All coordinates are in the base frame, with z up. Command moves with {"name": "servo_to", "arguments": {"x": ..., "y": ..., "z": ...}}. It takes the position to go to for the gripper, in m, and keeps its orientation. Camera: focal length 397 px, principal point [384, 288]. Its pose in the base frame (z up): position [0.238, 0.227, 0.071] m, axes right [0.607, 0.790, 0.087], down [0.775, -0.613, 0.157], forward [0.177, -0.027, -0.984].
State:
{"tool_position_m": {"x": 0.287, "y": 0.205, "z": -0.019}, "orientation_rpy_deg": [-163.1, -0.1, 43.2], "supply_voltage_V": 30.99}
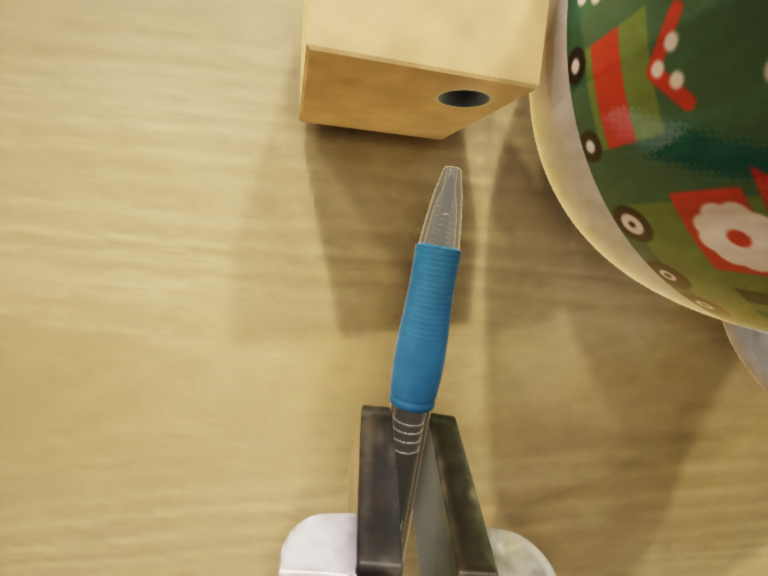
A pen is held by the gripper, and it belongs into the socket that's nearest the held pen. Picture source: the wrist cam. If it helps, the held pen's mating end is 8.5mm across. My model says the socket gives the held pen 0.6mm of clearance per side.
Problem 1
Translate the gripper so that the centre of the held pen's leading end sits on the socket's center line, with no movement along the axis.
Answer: {"name": "servo_to", "arguments": {"x": 0.286, "y": 0.204, "z": -0.012}}

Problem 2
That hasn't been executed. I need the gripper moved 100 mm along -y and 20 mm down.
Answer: {"name": "servo_to", "arguments": {"x": 0.287, "y": 0.105, "z": -0.039}}
